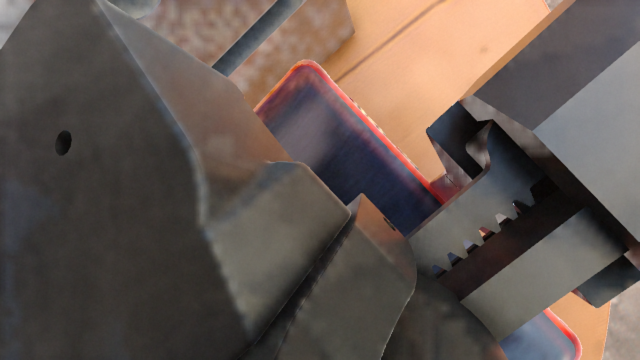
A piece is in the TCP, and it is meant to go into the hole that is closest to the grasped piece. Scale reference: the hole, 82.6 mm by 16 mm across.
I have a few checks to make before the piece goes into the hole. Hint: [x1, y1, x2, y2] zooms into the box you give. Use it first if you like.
[120, 0, 340, 220]
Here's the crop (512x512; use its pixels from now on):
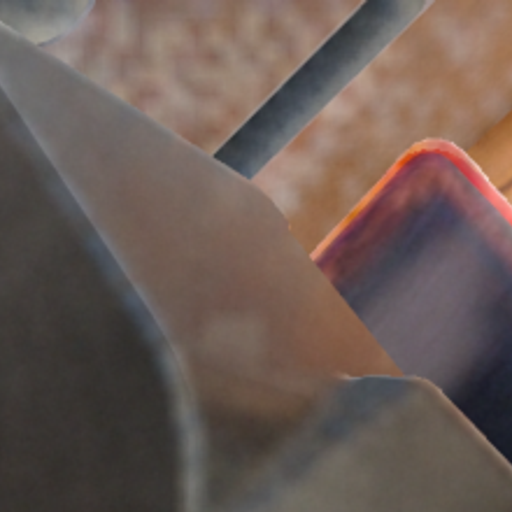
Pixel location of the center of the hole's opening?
(263, 136)
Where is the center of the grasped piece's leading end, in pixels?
(309, 262)
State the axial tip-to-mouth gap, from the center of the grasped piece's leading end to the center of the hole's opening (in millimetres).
19.3 mm
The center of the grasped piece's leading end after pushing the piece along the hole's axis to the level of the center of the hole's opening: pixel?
(255, 194)
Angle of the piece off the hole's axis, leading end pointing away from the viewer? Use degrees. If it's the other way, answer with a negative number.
3
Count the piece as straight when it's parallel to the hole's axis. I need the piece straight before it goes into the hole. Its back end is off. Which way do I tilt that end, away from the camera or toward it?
Away from the camera.
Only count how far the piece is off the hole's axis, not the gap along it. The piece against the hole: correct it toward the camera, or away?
toward the camera
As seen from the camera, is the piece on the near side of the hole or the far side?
far
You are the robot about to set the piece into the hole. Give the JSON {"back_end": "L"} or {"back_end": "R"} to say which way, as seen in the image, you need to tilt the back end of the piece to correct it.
{"back_end": "L"}
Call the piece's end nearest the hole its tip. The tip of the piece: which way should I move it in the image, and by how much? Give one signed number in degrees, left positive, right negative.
-3°
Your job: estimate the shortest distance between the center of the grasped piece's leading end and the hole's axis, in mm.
18.2 mm
